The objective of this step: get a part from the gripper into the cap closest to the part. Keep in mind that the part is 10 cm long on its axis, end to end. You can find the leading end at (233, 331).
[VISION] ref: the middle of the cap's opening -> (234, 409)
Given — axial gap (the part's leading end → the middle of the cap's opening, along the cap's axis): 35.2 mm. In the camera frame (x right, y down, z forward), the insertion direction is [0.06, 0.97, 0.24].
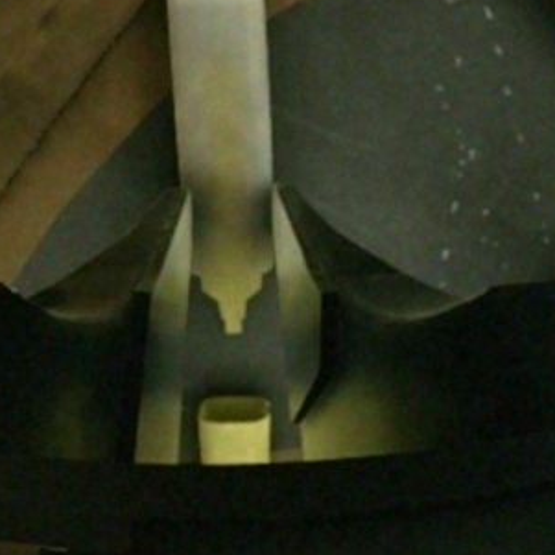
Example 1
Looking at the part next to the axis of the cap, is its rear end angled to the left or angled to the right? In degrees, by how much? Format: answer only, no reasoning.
1 degree left

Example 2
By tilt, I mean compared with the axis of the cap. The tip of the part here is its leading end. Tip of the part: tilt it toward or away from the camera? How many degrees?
Toward, 5°

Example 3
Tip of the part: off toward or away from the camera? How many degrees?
Away, 5°

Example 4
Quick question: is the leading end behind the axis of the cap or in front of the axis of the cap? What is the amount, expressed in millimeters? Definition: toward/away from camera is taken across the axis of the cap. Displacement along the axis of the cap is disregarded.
9 mm in front

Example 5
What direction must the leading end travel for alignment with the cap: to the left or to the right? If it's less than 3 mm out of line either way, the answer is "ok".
ok

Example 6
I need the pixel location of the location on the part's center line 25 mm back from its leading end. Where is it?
(230, 256)

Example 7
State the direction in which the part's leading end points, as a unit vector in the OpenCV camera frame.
[0.07, 0.94, 0.33]

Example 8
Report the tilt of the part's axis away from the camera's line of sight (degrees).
55

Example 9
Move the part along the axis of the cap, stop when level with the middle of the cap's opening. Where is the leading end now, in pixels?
(236, 425)

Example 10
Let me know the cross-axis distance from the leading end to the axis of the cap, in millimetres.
9
